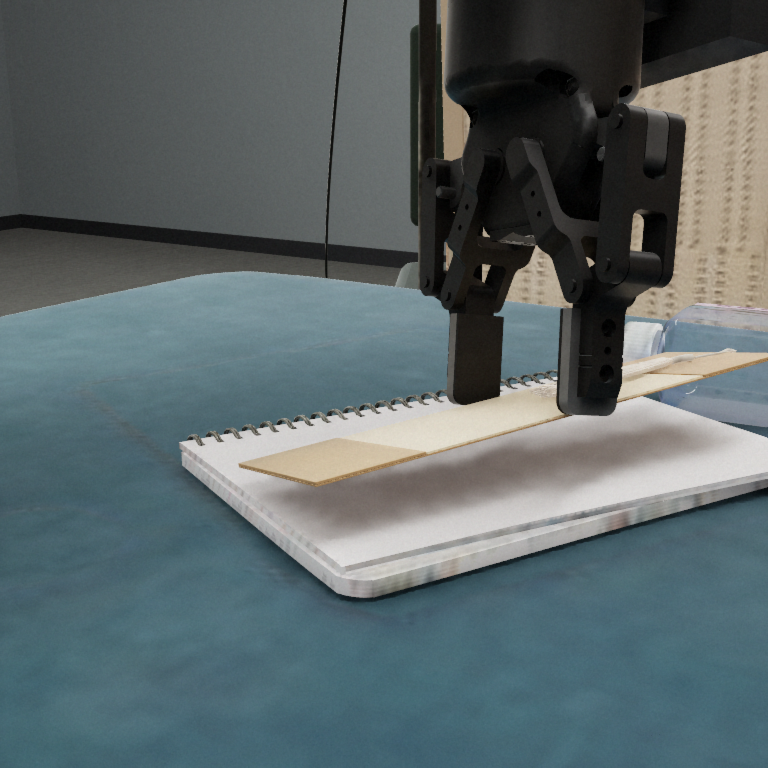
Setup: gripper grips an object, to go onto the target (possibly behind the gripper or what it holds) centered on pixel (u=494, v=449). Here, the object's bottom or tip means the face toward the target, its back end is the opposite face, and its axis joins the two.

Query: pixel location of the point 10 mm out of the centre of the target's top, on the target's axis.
(495, 426)

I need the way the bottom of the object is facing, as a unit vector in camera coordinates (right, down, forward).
[0.17, 0.98, 0.12]

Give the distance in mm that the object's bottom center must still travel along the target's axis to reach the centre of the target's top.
23.1 mm

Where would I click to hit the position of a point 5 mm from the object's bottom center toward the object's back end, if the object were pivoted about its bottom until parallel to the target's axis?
(528, 396)

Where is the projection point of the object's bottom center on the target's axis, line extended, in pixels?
(496, 395)

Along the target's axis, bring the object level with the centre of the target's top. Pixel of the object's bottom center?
(526, 465)

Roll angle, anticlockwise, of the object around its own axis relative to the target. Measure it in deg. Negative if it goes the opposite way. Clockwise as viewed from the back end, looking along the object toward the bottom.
-0.6

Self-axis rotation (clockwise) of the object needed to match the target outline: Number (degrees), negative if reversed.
-0.6

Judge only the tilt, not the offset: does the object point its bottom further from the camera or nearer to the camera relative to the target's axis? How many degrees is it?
7.5 deg nearer

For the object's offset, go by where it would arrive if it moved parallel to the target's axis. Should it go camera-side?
No.

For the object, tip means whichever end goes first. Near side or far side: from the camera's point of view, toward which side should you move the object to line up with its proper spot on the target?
Far side

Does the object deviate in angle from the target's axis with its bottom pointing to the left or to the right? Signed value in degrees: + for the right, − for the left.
10.3

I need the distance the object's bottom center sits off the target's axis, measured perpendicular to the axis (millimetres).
21.4
